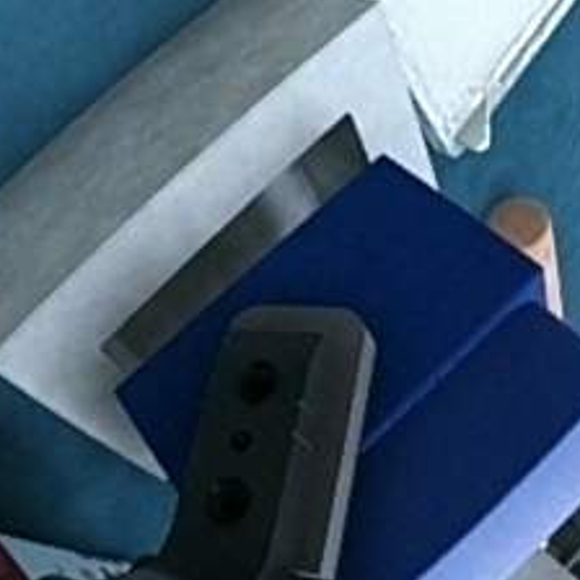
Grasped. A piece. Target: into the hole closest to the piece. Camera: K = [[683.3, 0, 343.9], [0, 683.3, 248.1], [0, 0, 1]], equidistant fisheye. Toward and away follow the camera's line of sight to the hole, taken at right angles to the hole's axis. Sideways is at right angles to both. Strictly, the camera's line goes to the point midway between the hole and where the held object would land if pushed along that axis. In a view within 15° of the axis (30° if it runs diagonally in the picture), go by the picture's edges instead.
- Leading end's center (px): [311, 347]
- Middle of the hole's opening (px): [289, 312]
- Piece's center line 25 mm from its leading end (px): [388, 427]
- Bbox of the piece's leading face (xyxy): [109, 149, 447, 487]
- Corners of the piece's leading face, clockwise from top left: [109, 391], [383, 149], [447, 315], [260, 487]
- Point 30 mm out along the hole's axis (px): [387, 391]
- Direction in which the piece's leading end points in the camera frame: [-0.61, -0.53, 0.59]
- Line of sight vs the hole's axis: 54°
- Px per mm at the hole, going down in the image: 4.6
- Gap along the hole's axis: 10.1 mm
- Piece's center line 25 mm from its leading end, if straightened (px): [396, 418]
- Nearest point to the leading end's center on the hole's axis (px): [320, 337]
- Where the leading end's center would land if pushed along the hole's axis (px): [281, 322]

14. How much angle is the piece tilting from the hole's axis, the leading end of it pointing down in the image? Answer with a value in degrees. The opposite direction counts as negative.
-5

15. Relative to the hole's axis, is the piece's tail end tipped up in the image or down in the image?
Down

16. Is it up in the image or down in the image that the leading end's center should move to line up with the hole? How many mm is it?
2.9 mm up

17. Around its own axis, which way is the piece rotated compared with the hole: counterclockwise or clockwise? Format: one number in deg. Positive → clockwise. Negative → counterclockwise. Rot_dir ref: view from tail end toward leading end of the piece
-2

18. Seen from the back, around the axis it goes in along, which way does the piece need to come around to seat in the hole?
Clockwise

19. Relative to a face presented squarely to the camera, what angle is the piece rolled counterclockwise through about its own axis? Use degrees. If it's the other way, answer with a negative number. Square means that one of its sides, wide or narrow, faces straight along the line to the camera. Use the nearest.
-3
